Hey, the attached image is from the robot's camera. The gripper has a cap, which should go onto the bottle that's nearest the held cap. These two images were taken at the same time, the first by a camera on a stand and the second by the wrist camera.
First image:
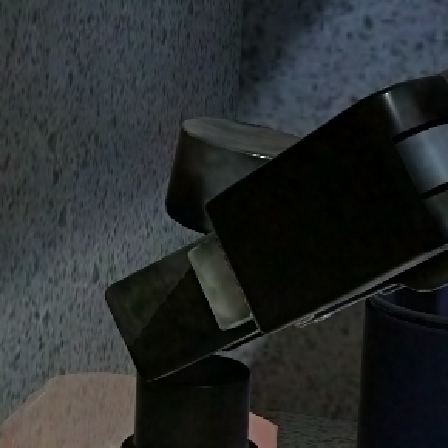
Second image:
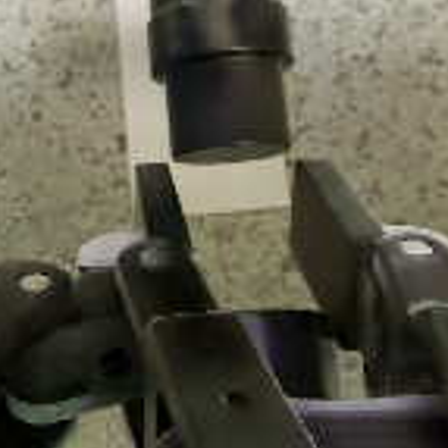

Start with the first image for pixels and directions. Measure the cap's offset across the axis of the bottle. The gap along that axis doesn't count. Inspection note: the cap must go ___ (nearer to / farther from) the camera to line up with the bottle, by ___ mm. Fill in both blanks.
Farther from, 2.3 mm
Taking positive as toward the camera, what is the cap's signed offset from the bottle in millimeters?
+2.3 mm
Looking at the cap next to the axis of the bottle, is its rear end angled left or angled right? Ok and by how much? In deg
9° right
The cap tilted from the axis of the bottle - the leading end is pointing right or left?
Left
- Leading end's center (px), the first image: (233,224)
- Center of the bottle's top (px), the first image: (194,367)
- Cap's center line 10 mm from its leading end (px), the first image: (243,179)
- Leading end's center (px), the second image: (249,319)
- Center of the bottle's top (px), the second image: (231,155)
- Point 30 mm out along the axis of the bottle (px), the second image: (247,306)
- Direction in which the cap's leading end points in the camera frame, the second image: [-0.02, -0.92, 0.39]
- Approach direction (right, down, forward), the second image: [-0.07, -0.97, 0.24]
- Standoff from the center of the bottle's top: 32.3 mm
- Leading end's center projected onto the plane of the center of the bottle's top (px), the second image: (231,149)
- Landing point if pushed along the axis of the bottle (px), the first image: (226,372)
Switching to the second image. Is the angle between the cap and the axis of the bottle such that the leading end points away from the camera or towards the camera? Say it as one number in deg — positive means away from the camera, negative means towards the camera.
10
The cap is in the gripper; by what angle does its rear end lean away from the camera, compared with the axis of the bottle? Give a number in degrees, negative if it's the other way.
-10
